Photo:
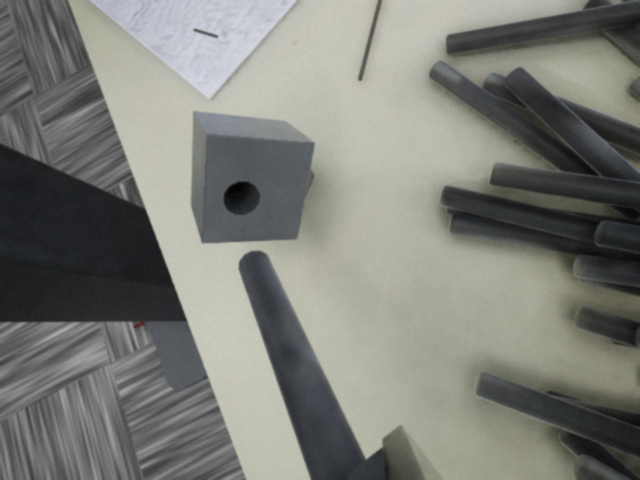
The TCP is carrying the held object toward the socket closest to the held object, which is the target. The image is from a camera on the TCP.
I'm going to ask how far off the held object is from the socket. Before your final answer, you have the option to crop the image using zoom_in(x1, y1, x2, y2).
zoom_in(120, 150, 310, 340)
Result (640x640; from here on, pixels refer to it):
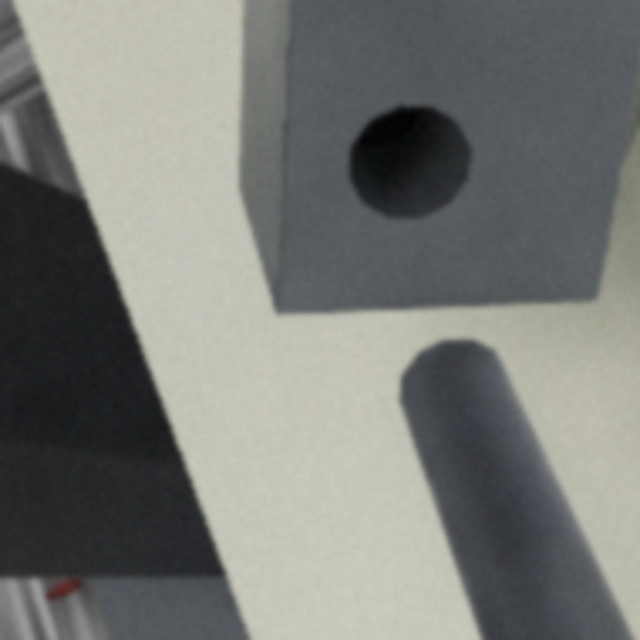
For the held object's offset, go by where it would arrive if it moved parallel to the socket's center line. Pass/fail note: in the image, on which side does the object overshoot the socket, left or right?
Left
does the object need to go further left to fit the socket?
no
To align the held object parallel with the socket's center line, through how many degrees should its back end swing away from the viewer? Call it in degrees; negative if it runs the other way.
1
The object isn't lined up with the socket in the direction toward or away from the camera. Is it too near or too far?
Too far
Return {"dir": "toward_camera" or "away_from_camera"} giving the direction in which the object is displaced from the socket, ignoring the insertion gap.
{"dir": "away_from_camera"}
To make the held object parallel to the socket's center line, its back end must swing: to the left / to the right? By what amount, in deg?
right, 2 degrees
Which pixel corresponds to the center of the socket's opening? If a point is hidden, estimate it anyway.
[411, 163]
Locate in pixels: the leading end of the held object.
[449, 376]
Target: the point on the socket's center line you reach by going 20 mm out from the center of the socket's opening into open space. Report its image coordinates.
[460, 249]
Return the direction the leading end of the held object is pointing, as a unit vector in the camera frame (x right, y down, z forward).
[-0.37, -0.50, 0.78]
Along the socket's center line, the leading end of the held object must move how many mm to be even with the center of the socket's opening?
18.4 mm
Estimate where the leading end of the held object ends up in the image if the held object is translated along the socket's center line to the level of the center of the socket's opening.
[407, 289]
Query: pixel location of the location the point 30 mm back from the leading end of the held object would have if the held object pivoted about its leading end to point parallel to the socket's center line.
[542, 570]
